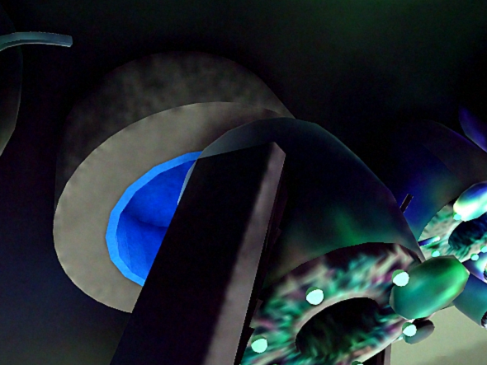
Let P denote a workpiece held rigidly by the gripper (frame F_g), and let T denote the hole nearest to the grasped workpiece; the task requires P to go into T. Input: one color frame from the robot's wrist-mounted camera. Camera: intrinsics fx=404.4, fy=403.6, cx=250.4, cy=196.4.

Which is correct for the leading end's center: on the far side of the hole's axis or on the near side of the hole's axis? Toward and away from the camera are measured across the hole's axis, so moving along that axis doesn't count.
Near side
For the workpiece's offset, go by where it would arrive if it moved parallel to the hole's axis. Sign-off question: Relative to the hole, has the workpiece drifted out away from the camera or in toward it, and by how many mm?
In toward the camera, 9.2 mm
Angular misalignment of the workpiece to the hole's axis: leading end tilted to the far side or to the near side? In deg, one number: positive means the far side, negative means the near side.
1
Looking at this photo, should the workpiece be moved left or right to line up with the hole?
It should be moved left.
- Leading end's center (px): (263, 191)
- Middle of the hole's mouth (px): (206, 230)
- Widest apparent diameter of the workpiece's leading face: 170 px
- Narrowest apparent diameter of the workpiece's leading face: 125 px
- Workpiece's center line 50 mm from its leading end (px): (346, 342)
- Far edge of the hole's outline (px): (231, 276)
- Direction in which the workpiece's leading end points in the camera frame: [-0.30, -0.60, 0.74]
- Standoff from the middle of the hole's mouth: 0.47 cm
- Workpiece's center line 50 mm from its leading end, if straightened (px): (349, 343)
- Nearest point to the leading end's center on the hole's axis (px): (209, 240)
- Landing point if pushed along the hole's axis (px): (257, 182)
